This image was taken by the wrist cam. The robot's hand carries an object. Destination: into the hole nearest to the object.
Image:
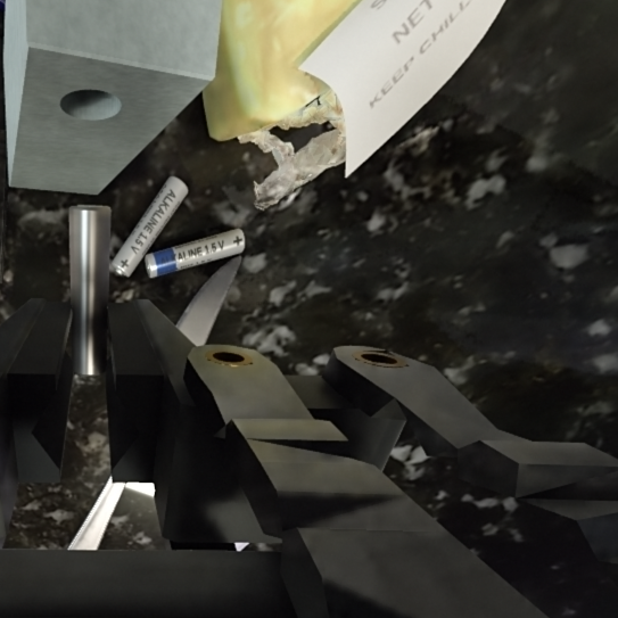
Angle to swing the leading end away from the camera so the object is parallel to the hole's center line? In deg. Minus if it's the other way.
12
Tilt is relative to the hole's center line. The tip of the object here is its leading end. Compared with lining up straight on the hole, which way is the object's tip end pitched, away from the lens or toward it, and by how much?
Toward the lens, 12°
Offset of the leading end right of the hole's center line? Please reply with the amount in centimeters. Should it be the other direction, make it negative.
0.02
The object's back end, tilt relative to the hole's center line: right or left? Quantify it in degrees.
right, 1 degree
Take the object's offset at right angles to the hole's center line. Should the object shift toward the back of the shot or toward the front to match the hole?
Toward the back
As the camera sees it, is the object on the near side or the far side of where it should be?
the near side
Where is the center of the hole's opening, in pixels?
(90, 105)
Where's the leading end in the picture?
(90, 205)
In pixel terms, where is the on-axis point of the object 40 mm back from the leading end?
(89, 359)
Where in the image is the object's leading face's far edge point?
(89, 205)
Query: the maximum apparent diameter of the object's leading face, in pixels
42 px
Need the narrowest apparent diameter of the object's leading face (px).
0 px
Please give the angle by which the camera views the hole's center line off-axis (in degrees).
68 degrees
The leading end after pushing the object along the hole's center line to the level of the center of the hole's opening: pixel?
(91, 91)
